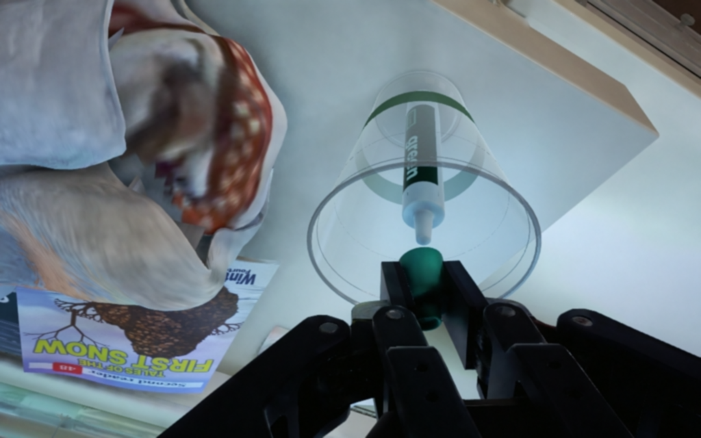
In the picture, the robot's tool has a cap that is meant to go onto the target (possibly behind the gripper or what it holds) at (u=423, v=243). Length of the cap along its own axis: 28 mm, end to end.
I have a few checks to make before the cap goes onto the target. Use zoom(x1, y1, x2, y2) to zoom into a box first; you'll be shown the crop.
zoom(340, 200, 460, 320)
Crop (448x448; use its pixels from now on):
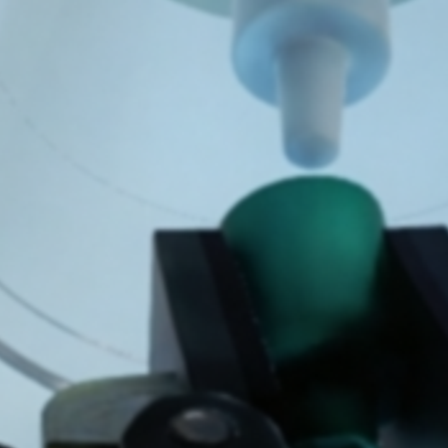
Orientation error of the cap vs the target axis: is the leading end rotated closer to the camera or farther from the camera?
closer
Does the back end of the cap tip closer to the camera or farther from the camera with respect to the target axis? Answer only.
farther
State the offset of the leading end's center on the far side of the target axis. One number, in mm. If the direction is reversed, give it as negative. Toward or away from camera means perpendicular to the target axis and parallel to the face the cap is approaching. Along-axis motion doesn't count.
1.0
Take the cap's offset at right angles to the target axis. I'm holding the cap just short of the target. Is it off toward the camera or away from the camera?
It's off away from the camera.
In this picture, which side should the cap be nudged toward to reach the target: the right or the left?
It should be nudged toward the right.
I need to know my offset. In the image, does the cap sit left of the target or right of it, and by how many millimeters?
Left of it, 1.6 mm
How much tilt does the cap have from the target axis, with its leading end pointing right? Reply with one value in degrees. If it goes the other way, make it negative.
-4.6
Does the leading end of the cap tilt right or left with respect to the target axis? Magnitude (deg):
4.6° left
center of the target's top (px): (312, 160)
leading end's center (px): (297, 225)
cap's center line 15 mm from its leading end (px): (311, 347)
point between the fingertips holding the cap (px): (295, 317)
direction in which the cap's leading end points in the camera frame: [0.01, -0.73, 0.69]
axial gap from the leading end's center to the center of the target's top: 8.3 mm
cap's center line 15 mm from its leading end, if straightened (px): (299, 342)
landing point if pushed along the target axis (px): (296, 166)
